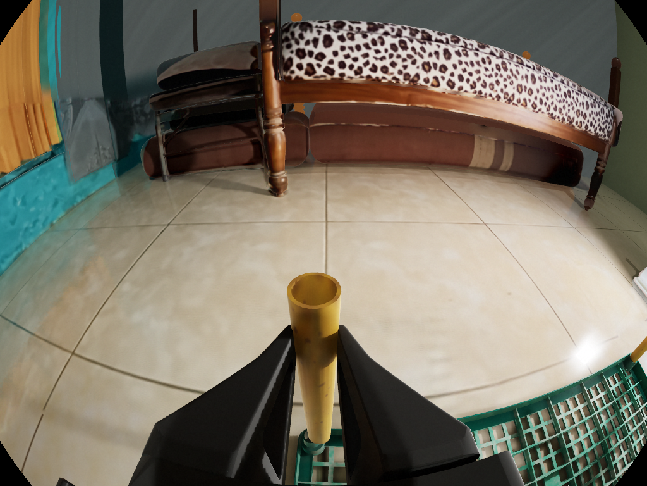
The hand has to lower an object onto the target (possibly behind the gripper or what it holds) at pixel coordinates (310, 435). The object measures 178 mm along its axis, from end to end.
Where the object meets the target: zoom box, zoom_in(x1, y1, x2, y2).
zoom_in(280, 370, 380, 470)
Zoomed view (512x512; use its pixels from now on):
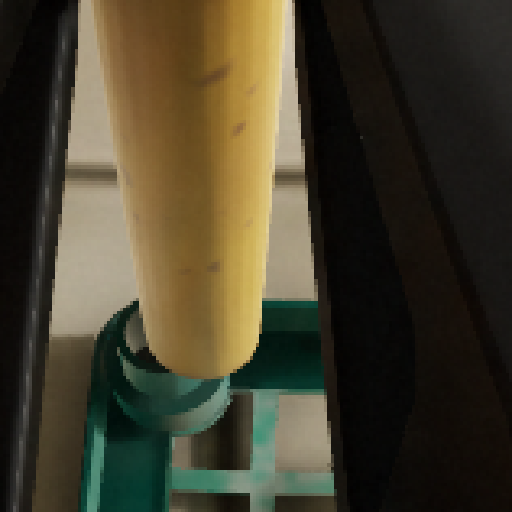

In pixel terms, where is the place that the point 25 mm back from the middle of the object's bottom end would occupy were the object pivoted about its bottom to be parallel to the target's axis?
(198, 292)

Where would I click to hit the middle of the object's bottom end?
(202, 329)

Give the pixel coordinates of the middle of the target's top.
(159, 333)

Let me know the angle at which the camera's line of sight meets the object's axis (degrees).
16

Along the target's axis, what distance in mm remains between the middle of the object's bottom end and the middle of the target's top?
Can't tell exactly from nearly end-on: probably 0 to 10 mm. A side view would settle it.

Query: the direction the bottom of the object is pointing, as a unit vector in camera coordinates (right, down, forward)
[0.00, 0.85, 0.53]

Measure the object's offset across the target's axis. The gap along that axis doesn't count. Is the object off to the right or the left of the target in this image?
The right

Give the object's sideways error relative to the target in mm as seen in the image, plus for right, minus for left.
+7.5 mm

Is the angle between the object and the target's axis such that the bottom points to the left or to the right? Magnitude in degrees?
1° left

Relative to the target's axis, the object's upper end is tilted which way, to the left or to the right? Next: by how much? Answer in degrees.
1° right

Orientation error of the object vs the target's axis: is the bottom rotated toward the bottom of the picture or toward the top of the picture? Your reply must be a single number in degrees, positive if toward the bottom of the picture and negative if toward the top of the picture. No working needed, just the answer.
2

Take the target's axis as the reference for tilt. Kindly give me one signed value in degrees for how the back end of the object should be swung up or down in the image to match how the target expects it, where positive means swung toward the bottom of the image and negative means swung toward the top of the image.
+2°

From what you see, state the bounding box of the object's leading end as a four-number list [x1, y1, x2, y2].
[145, 279, 259, 379]

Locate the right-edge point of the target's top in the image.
(204, 333)

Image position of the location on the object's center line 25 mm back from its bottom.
(200, 288)

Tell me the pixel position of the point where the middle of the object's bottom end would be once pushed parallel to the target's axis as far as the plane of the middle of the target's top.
(202, 332)

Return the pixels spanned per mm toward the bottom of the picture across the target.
5.1
